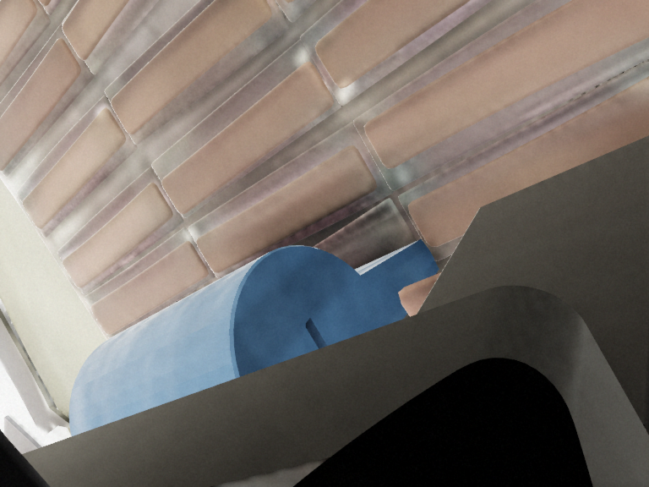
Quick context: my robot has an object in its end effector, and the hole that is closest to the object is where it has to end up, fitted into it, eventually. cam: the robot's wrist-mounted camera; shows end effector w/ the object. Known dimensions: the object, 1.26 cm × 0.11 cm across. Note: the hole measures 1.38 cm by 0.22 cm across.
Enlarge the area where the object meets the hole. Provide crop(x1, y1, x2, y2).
crop(260, 200, 520, 460)
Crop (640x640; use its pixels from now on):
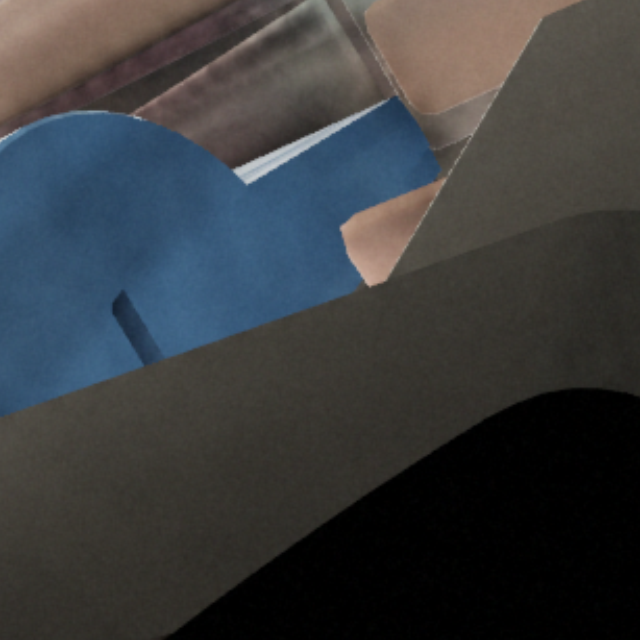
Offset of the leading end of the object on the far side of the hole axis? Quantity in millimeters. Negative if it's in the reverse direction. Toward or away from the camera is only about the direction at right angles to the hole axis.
-2.0
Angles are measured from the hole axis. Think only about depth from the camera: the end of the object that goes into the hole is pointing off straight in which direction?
Toward the camera
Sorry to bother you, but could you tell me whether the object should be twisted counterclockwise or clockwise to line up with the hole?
Clockwise
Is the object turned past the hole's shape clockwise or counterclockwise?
counterclockwise
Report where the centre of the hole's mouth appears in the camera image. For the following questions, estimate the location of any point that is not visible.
[162, 374]
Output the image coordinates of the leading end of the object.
[377, 301]
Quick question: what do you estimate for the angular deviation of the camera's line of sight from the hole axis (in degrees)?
45
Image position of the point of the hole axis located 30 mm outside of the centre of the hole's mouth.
[479, 259]
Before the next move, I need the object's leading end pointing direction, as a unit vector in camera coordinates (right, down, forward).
[-0.77, 0.35, 0.54]
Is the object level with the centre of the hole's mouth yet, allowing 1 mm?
no
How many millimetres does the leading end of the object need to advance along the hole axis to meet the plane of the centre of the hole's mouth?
22.8 mm
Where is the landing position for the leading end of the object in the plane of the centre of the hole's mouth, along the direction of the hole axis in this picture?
[145, 384]
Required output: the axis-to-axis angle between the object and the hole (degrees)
9
